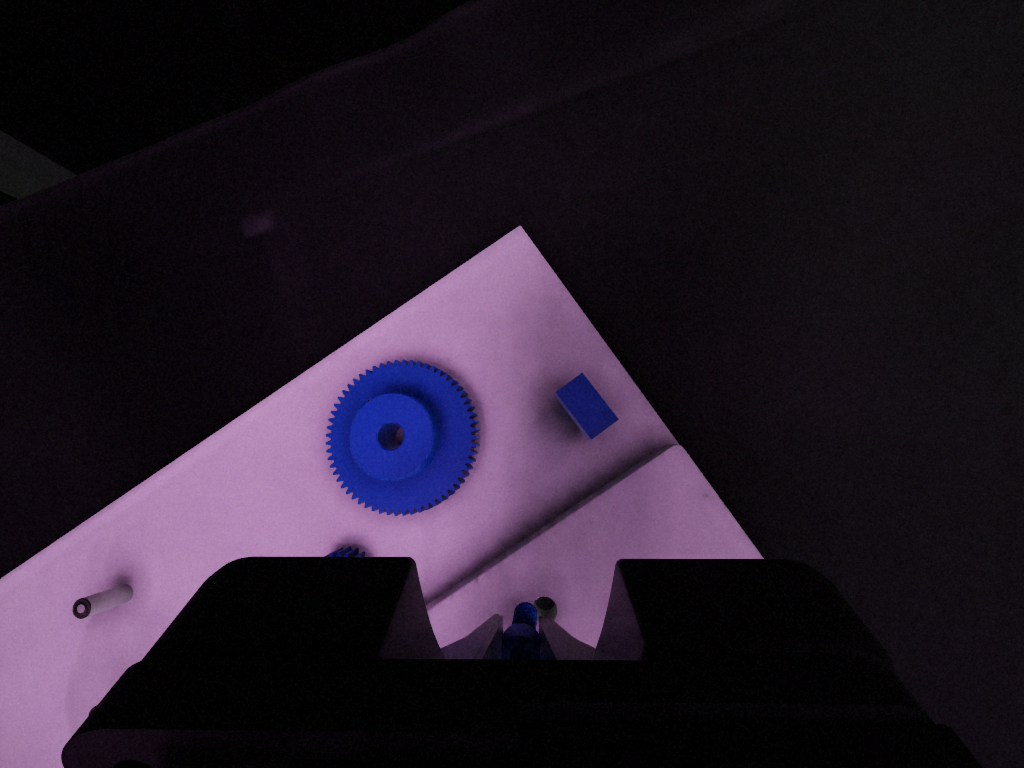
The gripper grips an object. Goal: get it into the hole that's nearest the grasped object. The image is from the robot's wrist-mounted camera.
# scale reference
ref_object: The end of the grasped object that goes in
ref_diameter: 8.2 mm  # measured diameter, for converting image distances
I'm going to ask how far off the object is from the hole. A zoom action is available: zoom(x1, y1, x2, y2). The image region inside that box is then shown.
zoom(480, 580, 580, 680)
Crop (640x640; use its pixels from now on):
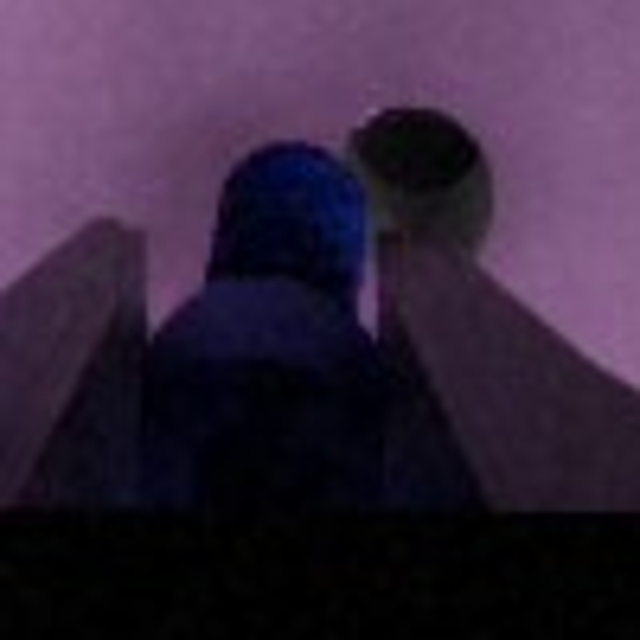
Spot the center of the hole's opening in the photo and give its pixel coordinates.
[412, 192]
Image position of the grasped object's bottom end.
[293, 213]
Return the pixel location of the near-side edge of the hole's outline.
[423, 109]
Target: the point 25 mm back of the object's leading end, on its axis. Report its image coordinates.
[254, 463]
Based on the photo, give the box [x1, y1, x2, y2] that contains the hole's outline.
[332, 109, 491, 276]
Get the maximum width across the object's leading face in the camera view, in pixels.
154 px
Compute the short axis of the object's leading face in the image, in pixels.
145 px
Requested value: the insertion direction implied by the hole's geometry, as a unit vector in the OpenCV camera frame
[0.10, 0.13, 0.99]
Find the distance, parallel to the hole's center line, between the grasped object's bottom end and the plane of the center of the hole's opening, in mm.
6.9 mm
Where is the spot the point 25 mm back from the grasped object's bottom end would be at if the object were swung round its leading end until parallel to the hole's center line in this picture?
[256, 408]
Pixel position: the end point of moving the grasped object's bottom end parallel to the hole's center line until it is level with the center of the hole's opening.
[301, 169]
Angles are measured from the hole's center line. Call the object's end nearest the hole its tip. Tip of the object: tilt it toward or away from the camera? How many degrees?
Away, 6°
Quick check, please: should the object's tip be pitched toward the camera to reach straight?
No
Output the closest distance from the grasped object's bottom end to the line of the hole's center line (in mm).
6.4 mm
